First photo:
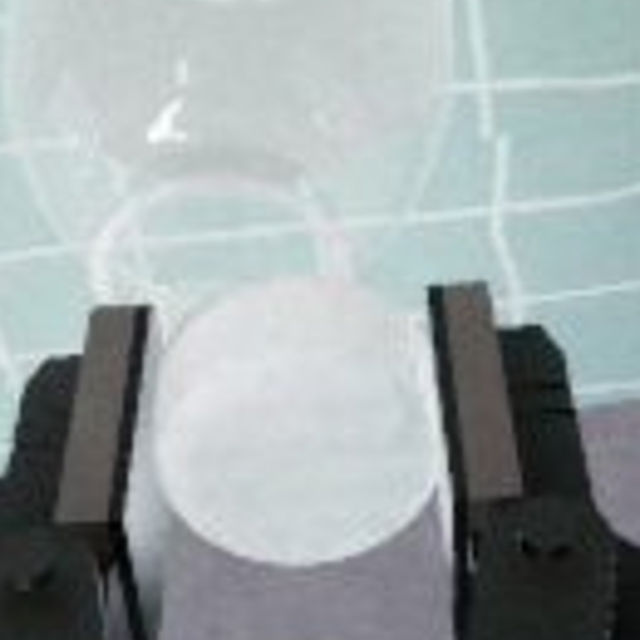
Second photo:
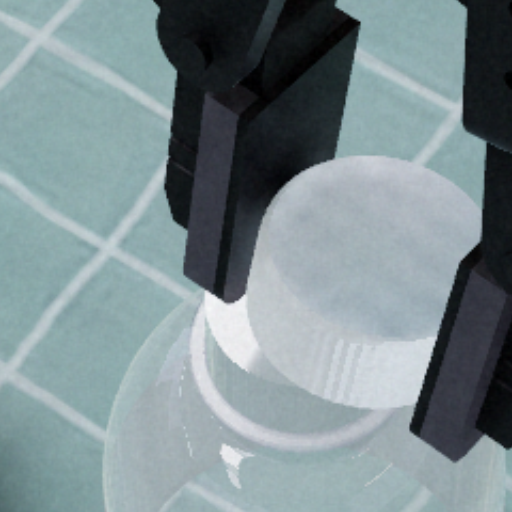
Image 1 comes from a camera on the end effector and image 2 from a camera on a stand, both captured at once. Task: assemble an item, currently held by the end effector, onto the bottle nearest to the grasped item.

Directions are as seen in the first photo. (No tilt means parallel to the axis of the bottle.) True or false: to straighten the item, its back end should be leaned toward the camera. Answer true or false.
false

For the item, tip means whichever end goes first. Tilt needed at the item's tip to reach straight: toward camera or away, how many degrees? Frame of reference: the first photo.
Toward, 11°

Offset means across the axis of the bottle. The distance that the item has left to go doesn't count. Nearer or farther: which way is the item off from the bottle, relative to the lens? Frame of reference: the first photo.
Nearer

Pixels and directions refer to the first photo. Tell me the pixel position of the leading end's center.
[296, 383]

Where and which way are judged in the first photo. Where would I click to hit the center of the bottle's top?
[216, 360]

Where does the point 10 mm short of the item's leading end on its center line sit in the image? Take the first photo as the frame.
[297, 442]

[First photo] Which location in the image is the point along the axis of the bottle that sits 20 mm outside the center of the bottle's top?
[211, 504]

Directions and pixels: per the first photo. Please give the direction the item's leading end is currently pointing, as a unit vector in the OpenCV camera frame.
[0.00, -0.56, 0.83]

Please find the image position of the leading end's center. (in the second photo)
[364, 311]

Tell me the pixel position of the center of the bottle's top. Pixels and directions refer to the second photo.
[303, 297]

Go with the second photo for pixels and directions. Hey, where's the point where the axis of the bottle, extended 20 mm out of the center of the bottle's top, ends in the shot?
[303, 216]

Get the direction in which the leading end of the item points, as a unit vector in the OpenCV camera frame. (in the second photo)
[-0.10, 0.58, 0.81]

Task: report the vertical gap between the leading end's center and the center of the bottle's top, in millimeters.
5

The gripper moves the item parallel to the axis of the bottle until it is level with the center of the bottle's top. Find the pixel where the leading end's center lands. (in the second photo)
[363, 329]

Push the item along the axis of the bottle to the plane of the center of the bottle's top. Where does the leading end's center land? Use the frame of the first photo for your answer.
[296, 350]
